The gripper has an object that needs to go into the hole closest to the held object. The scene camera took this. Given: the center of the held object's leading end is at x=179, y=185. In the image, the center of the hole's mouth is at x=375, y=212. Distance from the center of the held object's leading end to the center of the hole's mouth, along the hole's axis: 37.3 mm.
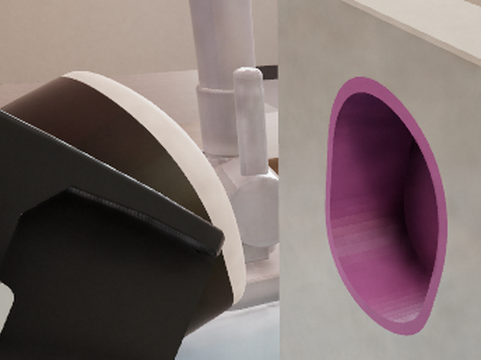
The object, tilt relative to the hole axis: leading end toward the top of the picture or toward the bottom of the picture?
Up
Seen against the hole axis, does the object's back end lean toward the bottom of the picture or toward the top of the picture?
Down
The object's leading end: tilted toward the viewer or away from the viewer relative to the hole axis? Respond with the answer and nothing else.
Away
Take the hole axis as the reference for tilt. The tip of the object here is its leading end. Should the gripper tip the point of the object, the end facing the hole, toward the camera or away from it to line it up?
Toward the camera
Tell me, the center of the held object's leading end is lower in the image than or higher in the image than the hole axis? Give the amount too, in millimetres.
Higher, 11.2 mm
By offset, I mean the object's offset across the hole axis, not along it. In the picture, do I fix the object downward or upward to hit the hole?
Fix it downward in the picture.
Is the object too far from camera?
No
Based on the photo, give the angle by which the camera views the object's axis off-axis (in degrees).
65°
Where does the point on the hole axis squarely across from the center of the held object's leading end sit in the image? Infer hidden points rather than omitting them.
x=191, y=253
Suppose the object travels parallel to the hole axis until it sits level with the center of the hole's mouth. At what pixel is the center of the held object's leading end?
x=374, y=152
